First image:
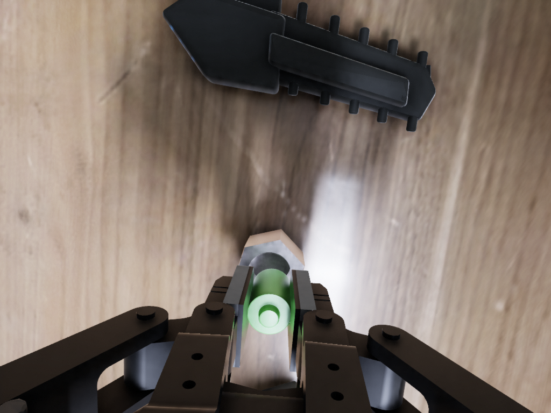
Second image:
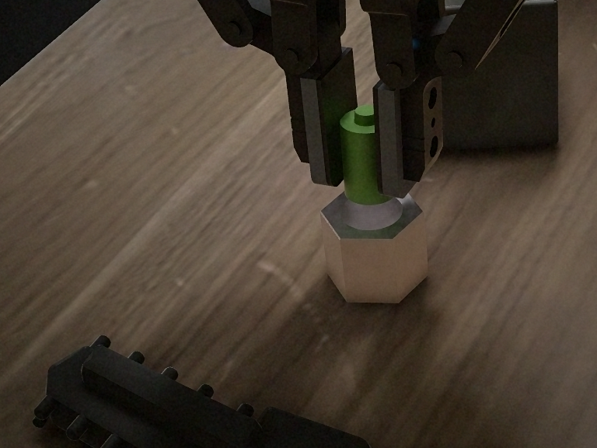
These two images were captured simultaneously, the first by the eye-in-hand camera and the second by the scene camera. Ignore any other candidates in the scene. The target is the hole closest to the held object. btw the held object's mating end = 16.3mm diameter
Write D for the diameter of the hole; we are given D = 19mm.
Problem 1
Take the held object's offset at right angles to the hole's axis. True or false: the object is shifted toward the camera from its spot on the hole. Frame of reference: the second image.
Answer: False

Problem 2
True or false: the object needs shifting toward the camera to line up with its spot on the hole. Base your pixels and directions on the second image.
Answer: True

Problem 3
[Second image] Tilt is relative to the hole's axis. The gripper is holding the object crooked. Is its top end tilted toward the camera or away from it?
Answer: away

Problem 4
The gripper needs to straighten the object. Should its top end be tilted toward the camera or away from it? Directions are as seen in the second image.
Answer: toward

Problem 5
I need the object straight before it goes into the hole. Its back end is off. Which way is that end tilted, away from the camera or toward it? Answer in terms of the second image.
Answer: Away from the camera.

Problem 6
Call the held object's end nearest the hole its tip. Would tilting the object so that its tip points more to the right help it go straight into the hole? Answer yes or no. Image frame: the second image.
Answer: yes

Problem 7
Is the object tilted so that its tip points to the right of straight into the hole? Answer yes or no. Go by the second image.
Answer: no

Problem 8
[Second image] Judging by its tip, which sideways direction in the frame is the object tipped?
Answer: Left
